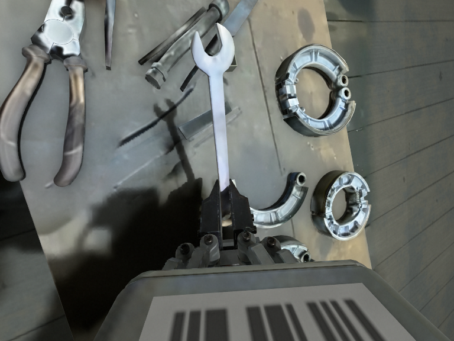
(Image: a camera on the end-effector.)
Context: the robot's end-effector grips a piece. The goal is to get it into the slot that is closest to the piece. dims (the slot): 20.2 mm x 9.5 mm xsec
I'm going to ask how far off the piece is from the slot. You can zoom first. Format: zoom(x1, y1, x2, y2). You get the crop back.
zoom(170, 170, 280, 280)
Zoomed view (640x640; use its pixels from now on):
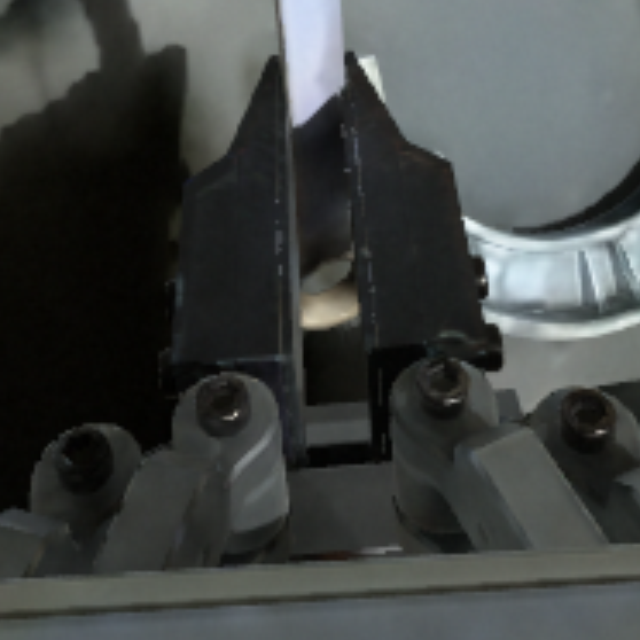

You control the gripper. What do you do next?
Tilt the piece's rear end 9° farther from the camera, pivoting on its leading end. Turn it 18° clockwise, as seen from its rear end. Move the piece 1.6 mm closer to the camera. Then slide it straight in.

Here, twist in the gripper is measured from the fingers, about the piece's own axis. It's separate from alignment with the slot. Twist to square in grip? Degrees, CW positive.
+19°
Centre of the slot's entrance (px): (339, 444)
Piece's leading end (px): (329, 313)
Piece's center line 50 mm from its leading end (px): (311, 61)
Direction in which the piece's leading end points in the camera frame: [0.05, 0.84, 0.54]
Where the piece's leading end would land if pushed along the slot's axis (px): (339, 436)
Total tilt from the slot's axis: 9°
